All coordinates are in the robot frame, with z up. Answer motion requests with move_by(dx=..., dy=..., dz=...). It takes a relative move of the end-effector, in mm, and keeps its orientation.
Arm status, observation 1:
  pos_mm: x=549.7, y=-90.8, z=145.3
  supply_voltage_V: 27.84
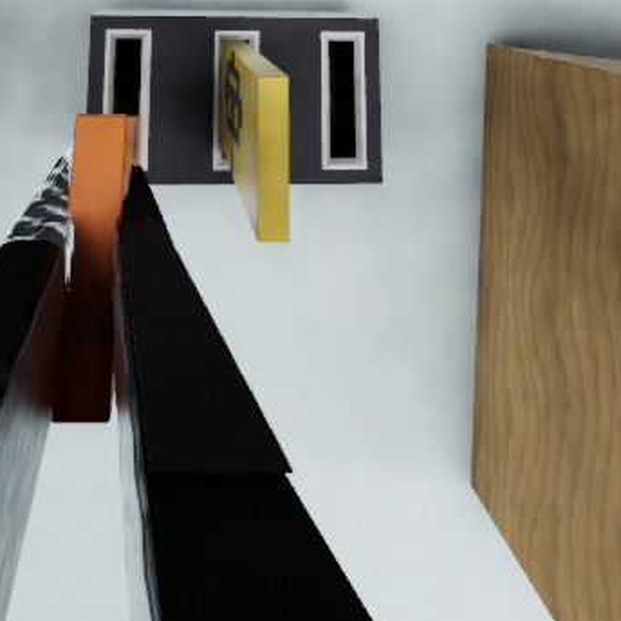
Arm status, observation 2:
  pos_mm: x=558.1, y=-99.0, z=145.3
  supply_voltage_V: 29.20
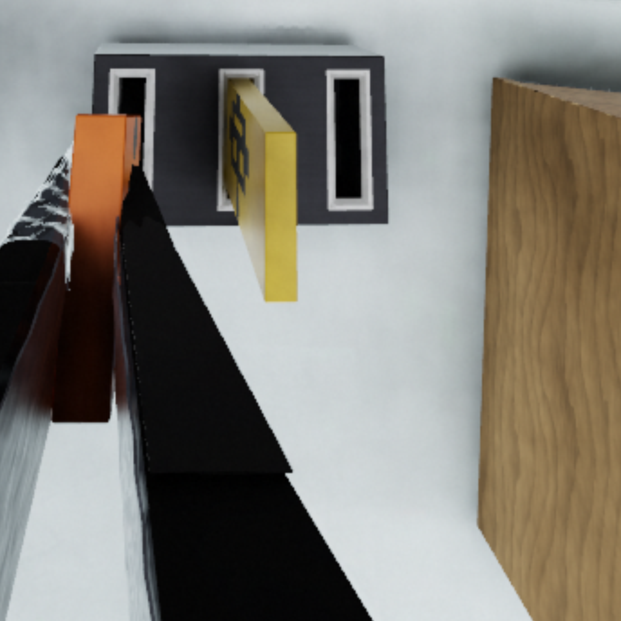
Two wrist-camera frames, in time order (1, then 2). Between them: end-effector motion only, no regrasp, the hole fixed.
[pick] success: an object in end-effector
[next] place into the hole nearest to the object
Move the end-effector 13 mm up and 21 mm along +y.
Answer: move_by(dx=0.0, dy=21.0, dz=13.0)
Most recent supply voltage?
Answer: 29.20 V
